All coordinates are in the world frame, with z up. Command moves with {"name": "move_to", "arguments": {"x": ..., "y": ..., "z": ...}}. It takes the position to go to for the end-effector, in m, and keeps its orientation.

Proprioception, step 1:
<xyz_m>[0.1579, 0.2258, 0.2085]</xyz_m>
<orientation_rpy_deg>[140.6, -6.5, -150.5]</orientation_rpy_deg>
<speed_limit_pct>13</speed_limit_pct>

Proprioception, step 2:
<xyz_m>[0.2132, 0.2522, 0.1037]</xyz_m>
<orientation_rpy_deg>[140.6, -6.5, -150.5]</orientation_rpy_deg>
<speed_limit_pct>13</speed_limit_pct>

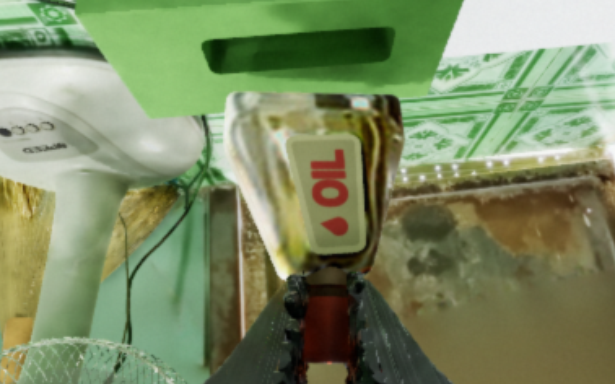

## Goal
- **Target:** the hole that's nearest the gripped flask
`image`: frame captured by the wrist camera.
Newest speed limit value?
13%

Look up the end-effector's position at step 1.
[0.1579, 0.2258, 0.2085]

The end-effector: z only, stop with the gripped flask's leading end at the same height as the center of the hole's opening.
{"name": "move_to", "arguments": {"x": 0.2132, "y": 0.2522, "z": 0.0925}}

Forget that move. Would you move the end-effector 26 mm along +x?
{"name": "move_to", "arguments": {"x": 0.2392, "y": 0.2522, "z": 0.1037}}
